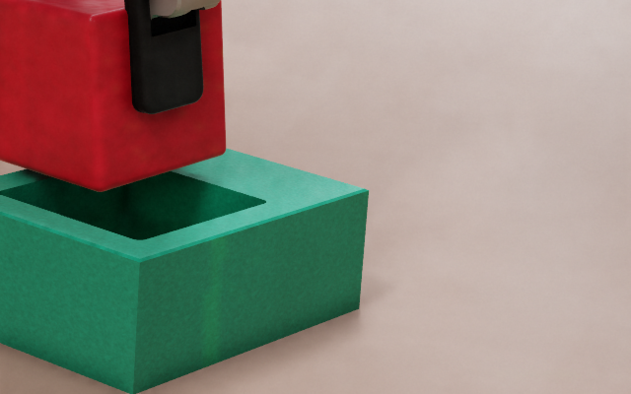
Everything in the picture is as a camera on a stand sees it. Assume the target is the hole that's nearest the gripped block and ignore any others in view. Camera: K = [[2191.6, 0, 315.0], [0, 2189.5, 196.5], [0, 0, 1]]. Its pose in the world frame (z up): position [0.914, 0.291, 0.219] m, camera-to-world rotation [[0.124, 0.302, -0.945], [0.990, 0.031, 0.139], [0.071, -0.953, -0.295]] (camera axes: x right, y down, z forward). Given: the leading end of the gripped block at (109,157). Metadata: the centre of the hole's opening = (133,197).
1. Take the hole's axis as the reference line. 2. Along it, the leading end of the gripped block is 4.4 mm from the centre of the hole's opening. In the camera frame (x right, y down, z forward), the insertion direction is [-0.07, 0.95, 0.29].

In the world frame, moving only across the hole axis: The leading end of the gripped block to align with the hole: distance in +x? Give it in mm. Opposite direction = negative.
23
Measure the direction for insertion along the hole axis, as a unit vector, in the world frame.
[0.00, 0.00, -1.00]
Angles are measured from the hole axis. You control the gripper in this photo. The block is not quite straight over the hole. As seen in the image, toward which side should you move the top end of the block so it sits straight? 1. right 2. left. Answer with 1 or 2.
1
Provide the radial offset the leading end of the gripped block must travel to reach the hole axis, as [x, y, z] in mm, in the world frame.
[22.8, 6.0, 0.0]
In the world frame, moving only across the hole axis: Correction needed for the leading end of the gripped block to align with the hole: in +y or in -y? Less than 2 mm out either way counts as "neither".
+y
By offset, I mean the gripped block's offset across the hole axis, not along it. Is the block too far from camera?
Yes
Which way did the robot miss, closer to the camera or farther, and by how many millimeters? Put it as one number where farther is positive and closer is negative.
+22 mm
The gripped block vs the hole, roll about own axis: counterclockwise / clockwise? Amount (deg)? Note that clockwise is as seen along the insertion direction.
6.4 degrees clockwise
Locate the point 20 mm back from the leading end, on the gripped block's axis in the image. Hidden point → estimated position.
(106,90)
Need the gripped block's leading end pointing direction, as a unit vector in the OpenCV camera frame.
[0.02, 0.95, 0.32]
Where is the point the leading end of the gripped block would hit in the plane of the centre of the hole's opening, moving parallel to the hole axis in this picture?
(108,172)
